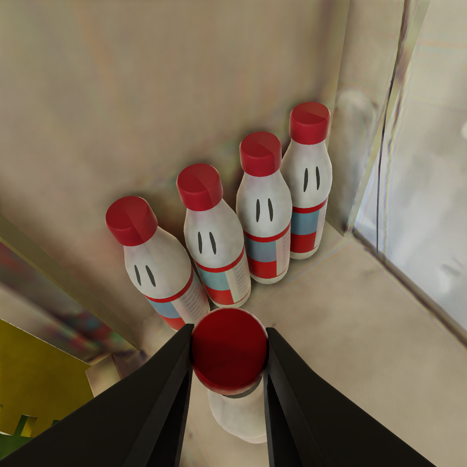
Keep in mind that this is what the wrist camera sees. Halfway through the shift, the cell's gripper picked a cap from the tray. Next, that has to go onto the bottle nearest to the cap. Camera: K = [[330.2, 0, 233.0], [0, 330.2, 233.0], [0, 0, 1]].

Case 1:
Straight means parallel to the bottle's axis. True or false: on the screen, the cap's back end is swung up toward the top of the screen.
False
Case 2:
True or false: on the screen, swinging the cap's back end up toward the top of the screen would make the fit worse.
False
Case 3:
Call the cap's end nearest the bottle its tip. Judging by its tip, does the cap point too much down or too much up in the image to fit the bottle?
up
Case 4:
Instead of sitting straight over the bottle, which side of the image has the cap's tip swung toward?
Left
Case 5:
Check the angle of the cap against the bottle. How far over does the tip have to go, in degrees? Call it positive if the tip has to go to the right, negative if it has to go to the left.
+8°
